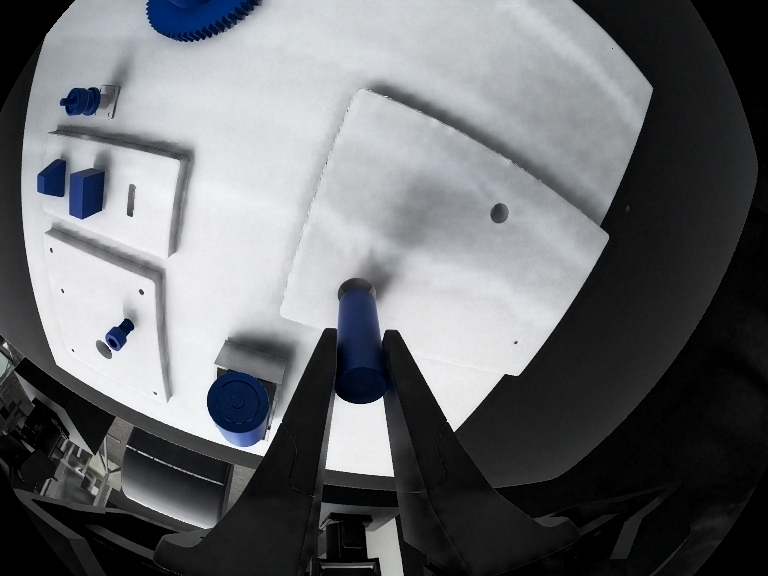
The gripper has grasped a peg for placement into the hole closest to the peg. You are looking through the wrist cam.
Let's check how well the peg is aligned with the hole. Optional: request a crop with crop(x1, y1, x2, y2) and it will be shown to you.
crop(270, 220, 470, 420)
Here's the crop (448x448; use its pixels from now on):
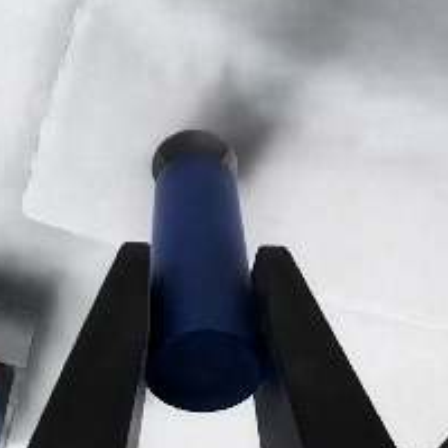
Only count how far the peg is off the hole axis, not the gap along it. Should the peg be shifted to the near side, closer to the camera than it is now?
Yes
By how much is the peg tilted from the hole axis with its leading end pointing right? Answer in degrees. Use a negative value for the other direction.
0
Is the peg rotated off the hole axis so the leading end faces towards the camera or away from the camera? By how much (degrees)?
Away, 1 degree
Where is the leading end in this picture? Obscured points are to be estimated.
x=196, y=190
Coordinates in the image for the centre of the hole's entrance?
x=194, y=168
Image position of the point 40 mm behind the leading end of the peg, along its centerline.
x=201, y=331
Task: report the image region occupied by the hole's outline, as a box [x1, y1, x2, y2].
[152, 130, 236, 203]
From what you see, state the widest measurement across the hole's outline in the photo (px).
85 px
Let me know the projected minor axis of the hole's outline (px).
73 px
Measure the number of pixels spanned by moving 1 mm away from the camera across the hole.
4.4
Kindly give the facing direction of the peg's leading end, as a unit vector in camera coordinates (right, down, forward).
[-0.10, -0.45, 0.89]
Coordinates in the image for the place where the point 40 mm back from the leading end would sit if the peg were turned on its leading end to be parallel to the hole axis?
x=203, y=335
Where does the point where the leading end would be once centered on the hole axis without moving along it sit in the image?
x=195, y=181
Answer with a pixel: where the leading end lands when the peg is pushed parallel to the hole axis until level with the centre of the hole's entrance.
x=195, y=177
